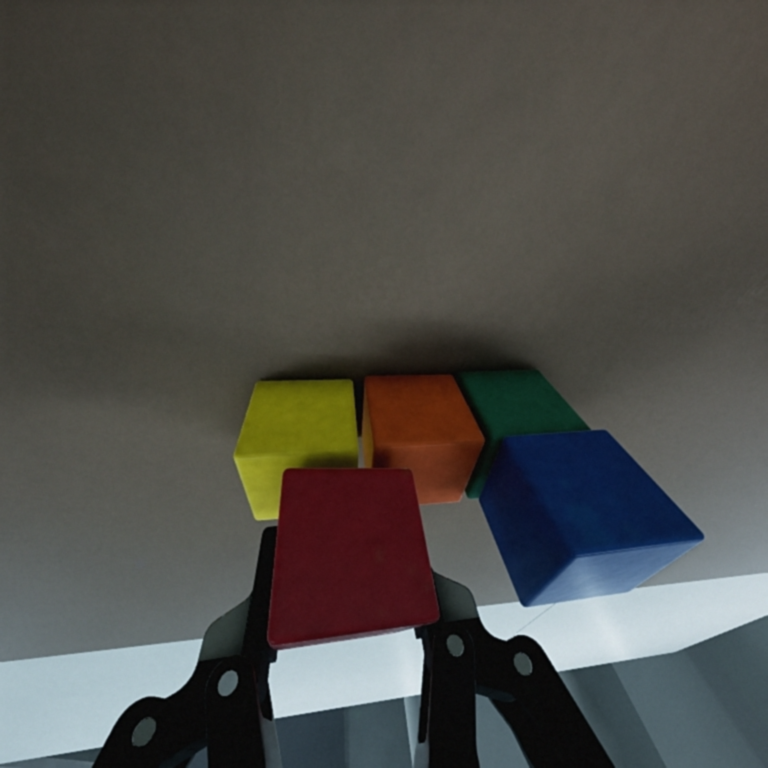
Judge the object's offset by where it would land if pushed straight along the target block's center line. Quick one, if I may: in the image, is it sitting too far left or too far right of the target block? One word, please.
right
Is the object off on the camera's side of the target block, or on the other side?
the camera's side
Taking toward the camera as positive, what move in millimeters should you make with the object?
-4.9 mm
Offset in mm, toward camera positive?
4.9 mm
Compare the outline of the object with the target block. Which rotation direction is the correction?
Counterclockwise
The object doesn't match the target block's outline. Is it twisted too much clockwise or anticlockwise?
clockwise
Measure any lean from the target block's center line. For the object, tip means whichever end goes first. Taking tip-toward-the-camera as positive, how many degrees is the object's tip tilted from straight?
11.0 degrees
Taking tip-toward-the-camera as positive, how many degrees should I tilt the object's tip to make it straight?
-11.0 degrees
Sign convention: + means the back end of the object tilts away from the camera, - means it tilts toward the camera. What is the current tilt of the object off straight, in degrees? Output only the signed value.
+11.0
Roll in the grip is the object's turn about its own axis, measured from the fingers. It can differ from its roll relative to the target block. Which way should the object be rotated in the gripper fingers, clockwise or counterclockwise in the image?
Counterclockwise
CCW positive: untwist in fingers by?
+10.1°
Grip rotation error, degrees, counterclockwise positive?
-10.1°
